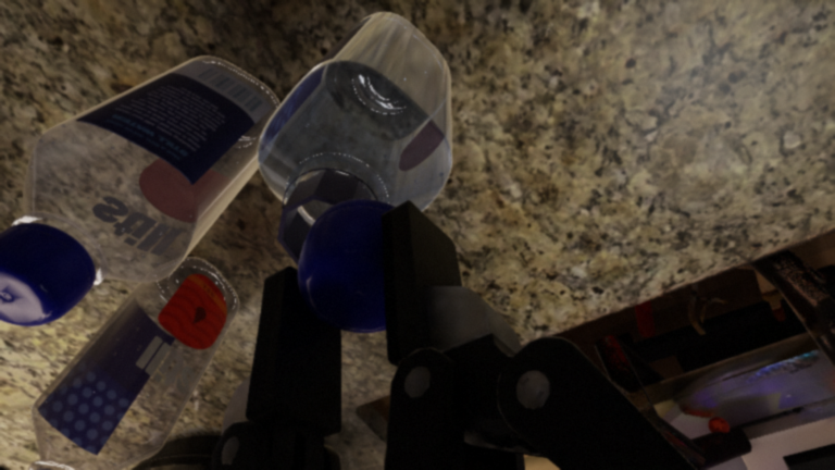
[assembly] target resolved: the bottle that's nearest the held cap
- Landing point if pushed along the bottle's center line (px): [370, 235]
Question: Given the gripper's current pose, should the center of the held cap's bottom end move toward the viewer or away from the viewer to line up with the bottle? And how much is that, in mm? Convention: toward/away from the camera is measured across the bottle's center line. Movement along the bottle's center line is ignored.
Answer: 5.5 mm away
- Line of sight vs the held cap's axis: 39 degrees
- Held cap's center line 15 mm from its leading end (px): [360, 282]
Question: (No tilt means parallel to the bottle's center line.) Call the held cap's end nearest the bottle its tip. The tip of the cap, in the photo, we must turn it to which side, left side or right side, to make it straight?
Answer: right
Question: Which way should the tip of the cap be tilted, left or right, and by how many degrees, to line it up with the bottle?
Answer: Right, 2 degrees
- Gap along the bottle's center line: 4.6 mm
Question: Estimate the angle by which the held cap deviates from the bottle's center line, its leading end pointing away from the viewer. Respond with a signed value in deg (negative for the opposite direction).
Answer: -5
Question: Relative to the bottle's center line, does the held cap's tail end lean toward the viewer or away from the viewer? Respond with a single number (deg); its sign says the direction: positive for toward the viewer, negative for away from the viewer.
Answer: -5
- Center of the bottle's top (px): [322, 236]
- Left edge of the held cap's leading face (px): [311, 227]
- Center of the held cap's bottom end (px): [368, 244]
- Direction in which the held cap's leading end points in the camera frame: [0.04, -0.60, 0.80]
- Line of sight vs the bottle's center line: 35 degrees
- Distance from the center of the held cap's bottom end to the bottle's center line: 13.5 mm
